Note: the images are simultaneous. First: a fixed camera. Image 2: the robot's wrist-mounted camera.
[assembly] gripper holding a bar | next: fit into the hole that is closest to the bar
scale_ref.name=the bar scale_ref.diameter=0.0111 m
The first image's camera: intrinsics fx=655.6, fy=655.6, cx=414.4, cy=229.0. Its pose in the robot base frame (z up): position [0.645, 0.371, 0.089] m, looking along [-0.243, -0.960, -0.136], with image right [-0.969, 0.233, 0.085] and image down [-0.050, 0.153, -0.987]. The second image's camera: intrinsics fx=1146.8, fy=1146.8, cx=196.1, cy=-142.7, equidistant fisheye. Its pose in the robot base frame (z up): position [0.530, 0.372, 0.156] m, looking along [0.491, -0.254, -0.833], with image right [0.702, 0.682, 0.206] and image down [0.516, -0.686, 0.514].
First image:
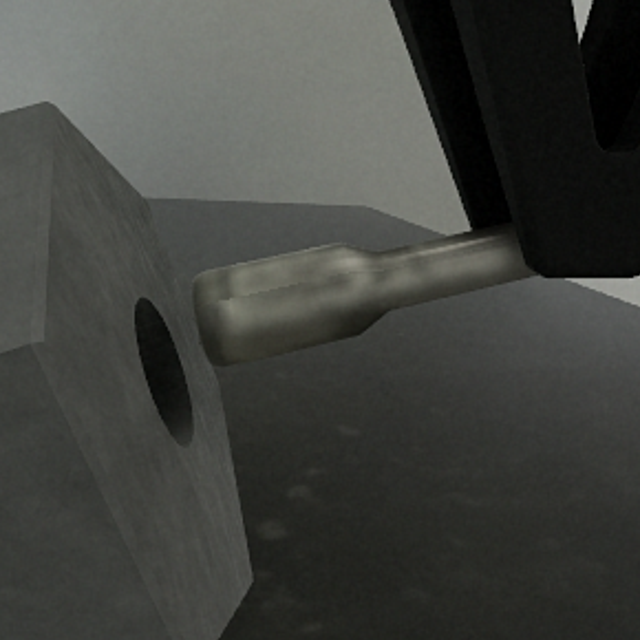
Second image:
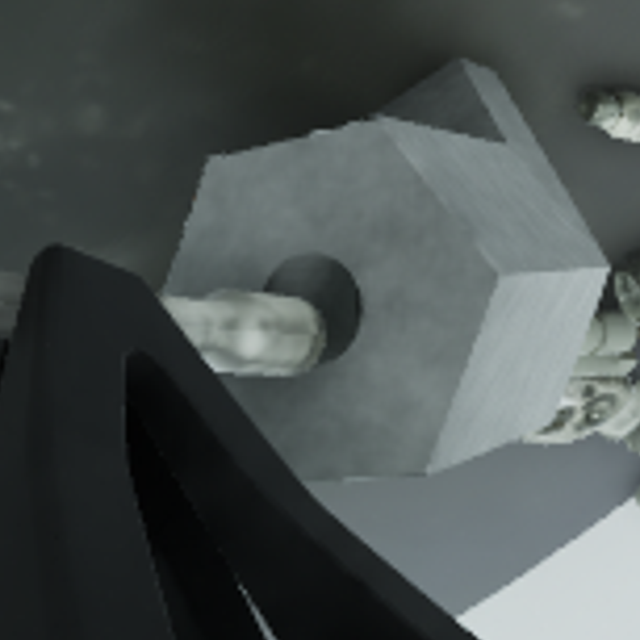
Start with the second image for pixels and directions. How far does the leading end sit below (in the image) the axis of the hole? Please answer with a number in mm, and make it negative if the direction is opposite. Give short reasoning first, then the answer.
Leading end at (297, 336), hole at (310, 309)
Gap along the axis ≈ 5.0 mm
Pushed straight in, it lands at (314, 334)
Its miss has a component of 25.7 px down in the image
Scale that way ≈ 6.7 px/mm
Offset = 25.7 / 6.7 = 3.8 mm
Final answer: 3.8
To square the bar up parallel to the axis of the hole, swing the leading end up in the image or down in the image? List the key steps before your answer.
Leading end at (297, 336)
20 mm back along its center line: (209, 329)
If it were straight, that would be at (216, 343)
The difference has a component of 14.5 px up in the image
At about 7.62 px/mm, that's 14.5 / 7.62 = 1.9 mm
Its rear end leans asin(1.9 / 20) = 5° that way, so its leading end points down in the image
Final answer: up
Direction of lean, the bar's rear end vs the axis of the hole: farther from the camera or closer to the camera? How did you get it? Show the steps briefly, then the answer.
Leading end at (297, 336)
20 mm back along its center line: (209, 329)
If it were straight, that would be at (216, 343)
The difference has a component of 7.1 px farther from the camera
At about 6.44 px/mm, that's 7.1 / 6.44 = 1.1 mm
Its rear end leans asin(1.1 / 20) = 3° that way, so its leading end points closer to the camera
Final answer: farther
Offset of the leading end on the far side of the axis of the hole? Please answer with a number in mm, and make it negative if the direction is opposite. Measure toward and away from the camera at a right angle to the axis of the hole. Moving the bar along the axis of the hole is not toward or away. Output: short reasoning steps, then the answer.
The second image: leading end at (297, 336), hole at (310, 309)
The first image: leading end at (200, 322), hole at (165, 370)
Let g be the gap along the axis, d the offset away from the second image's camera, and s the offset downward in the second image
s ≈ 3.8 mm
In the second image it looks 2.0 mm out along the axis: 0.5 g + 0.87 d - 0.02 s = 2.0
In the first image it looks 4.9 mm out along the axis: 0.97 g + 0.22 d + 0.05 s = 4.9
Solving: g = 5.0 mm, d = -0.5 mm
Final answer: -0.5
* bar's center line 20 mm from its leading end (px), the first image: (373, 282)
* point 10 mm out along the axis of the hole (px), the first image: (254, 339)
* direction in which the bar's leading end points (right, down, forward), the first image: [-0.96, 0.20, -0.20]
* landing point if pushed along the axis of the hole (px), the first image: (156, 337)
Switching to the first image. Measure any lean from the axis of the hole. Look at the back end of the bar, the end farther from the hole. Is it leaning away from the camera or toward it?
Away
